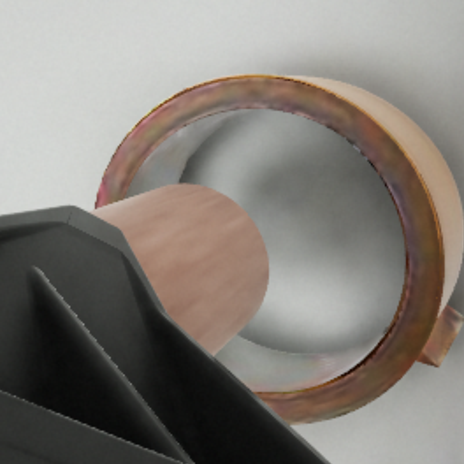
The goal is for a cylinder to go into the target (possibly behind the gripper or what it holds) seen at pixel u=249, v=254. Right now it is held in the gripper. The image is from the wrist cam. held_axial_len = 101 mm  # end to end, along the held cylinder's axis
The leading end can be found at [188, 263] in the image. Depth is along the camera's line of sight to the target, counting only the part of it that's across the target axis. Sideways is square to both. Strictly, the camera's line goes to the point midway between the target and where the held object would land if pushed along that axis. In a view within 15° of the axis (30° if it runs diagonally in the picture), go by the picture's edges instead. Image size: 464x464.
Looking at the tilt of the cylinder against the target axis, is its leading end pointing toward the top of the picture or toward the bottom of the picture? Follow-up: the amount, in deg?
1 deg up

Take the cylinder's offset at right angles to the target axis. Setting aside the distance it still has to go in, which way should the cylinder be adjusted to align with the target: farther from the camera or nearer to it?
Nearer

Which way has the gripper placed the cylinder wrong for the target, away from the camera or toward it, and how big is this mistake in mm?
Away from the camera, 12.1 mm.
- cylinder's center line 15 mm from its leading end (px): [166, 275]
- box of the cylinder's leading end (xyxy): [114, 183, 270, 341]
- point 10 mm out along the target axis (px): [237, 260]
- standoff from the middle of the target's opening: 10.3 mm
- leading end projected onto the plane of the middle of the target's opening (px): [201, 256]
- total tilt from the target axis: 1 deg
